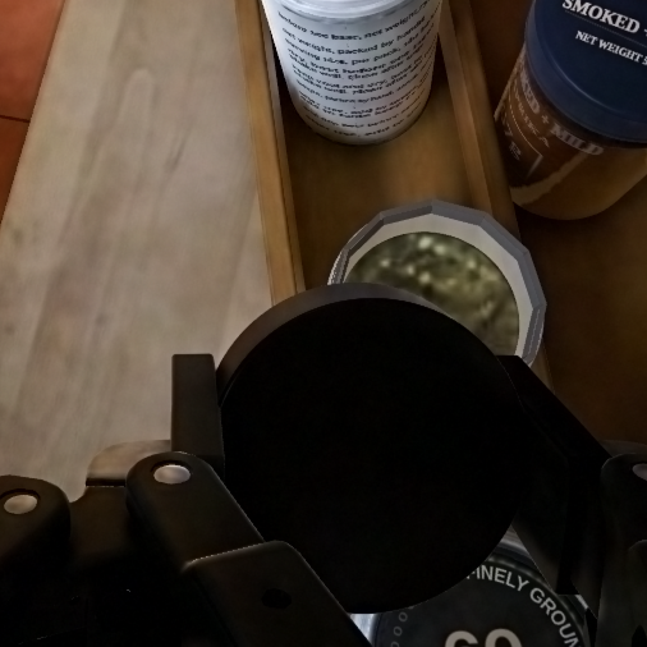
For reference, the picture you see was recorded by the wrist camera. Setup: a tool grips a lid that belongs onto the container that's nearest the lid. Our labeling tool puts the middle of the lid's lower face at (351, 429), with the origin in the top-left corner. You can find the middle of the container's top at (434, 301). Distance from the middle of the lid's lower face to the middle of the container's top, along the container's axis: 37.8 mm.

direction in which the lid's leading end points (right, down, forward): [-0.04, -0.07, 1.00]
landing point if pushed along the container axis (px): (357, 427)
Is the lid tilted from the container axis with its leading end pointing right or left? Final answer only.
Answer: left
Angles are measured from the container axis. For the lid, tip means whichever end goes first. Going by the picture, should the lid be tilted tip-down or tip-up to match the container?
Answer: tip-down
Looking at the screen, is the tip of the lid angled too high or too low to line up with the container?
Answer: Too high
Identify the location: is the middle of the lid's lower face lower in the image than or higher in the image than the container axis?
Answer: lower
